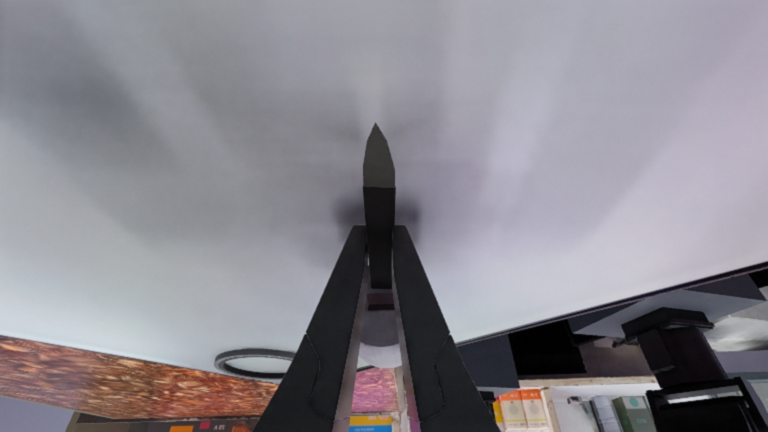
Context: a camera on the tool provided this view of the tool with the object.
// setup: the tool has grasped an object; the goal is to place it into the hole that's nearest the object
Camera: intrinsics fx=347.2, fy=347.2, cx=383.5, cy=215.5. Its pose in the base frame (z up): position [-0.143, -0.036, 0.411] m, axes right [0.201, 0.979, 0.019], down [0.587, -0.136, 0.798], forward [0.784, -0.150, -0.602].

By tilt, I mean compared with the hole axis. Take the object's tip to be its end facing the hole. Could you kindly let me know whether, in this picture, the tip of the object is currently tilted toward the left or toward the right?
The tip is tilted toward the left.
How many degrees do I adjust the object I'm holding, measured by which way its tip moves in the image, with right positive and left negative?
3.6°
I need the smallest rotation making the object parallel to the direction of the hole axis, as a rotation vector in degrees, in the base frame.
[0, -1, 4]
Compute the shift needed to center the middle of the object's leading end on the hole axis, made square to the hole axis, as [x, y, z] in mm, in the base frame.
[0.0, -0.1, 4.3]
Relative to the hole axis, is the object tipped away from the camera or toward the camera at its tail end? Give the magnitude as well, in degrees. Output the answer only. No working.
toward, 1.3 degrees
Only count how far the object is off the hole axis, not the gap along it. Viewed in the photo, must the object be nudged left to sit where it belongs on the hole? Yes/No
Yes
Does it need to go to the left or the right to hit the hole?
left
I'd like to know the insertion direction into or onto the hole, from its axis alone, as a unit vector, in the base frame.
[0.99, -0.13, 0.00]
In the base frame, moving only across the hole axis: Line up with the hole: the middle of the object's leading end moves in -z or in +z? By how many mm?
+z, 4 mm
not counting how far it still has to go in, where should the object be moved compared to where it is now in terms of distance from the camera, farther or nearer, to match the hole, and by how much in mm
nearer, 4 mm
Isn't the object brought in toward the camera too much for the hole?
No
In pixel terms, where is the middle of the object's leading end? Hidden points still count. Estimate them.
(381, 287)
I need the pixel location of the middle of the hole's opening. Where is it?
(382, 301)
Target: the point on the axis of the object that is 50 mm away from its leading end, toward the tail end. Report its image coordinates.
(380, 210)
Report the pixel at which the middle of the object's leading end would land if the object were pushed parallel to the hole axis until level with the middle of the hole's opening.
(382, 291)
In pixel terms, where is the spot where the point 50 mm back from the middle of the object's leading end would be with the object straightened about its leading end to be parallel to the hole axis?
(368, 209)
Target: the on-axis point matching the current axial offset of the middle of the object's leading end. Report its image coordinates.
(381, 297)
